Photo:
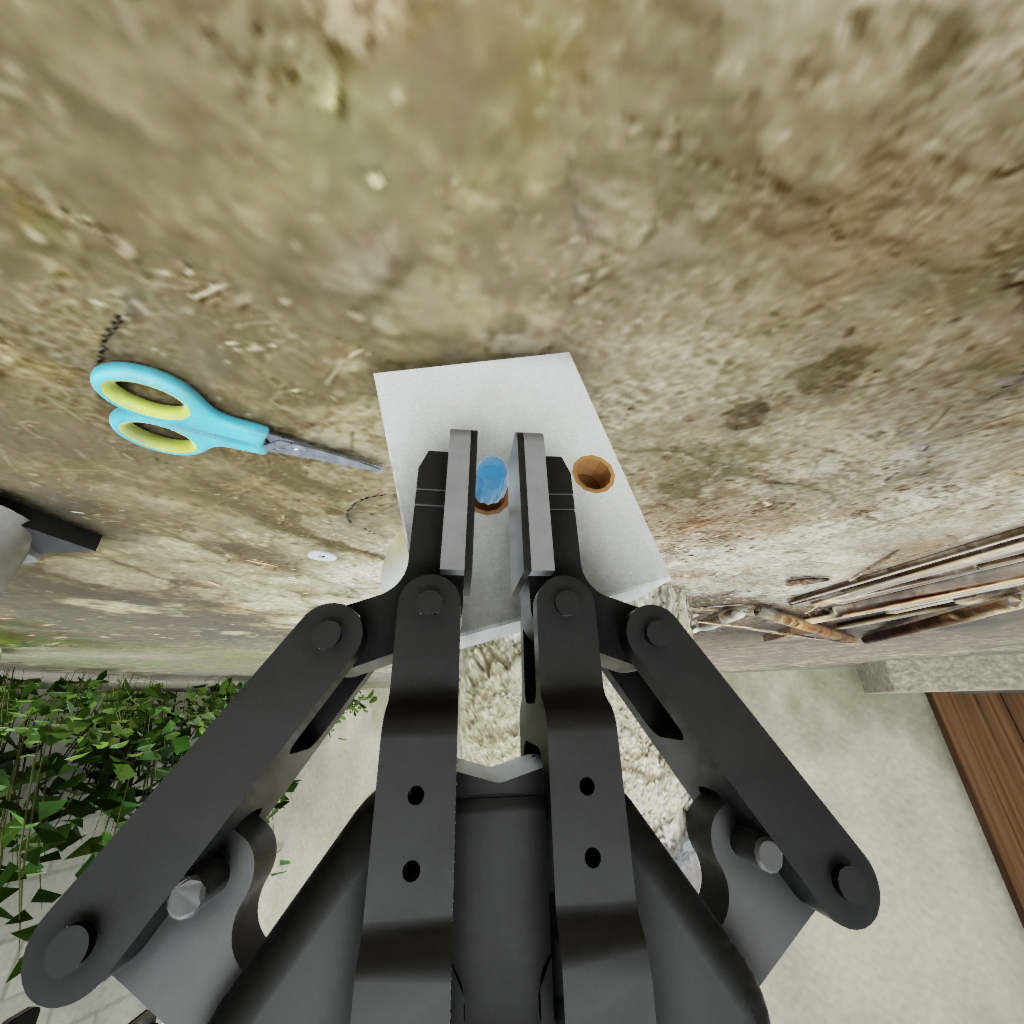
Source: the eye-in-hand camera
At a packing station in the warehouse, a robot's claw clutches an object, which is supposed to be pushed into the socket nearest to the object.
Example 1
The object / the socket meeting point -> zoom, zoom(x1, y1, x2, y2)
zoom(420, 430, 530, 540)
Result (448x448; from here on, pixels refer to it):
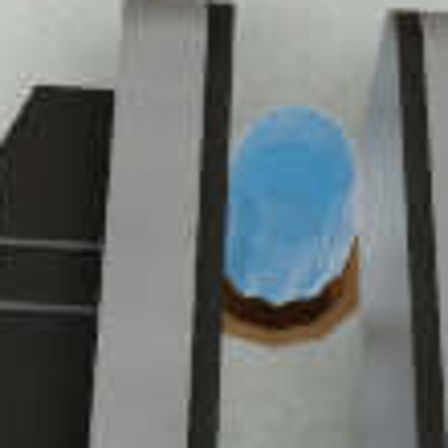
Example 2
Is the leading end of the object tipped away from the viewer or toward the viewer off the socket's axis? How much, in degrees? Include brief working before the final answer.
Leading end at (278, 235)
10 mm back along its center line: (288, 191)
If it were straight, that would be at (290, 169)
The difference has a component of 21.0 px toward the viewer
At about 11.87 px/mm, that's 21.0 / 11.87 = 1.8 mm
Its tail end leans asin(1.8 / 10) = 10° that way, so its leading end points away from the viewer
Final answer: away, 10°
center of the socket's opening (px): (274, 260)
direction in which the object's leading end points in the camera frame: [-0.13, 0.26, 0.96]
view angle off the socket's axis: 28°
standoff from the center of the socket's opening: 2.9 mm
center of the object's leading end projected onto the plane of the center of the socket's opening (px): (275, 253)
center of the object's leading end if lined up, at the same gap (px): (277, 242)
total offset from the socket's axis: 0.6 mm
